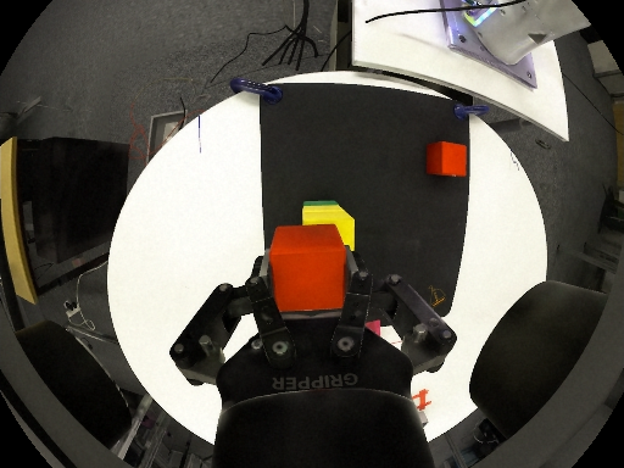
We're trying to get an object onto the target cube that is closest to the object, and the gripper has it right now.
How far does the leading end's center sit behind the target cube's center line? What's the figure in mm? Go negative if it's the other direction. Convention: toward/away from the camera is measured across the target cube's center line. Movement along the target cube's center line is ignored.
-5.7
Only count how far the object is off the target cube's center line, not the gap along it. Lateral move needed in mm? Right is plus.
21.4 mm
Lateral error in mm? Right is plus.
-21.4 mm
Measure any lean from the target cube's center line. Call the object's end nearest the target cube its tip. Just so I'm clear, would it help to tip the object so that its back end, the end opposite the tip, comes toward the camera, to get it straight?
Yes
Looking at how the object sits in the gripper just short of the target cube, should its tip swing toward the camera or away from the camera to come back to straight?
Its tip should swing 8° away from the camera.
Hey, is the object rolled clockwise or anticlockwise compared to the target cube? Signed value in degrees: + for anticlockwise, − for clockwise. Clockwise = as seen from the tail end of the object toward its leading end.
1
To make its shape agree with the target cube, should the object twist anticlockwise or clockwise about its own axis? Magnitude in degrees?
Clockwise, 1°
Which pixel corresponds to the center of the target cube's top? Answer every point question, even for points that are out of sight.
[329, 244]
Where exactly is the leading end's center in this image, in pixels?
[307, 251]
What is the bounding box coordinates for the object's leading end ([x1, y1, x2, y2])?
[276, 223, 335, 277]
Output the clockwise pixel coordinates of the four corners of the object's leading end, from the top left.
[276, 226], [335, 223], [335, 274], [281, 277]
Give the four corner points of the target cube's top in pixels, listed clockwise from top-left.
[303, 220], [354, 218], [353, 266], [305, 268]
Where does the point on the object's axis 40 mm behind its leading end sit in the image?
[308, 275]
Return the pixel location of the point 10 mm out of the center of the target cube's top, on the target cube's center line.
[330, 247]
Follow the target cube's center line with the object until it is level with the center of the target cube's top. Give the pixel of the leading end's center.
[306, 243]
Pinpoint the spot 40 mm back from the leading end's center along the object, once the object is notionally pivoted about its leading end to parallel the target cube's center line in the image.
[308, 269]
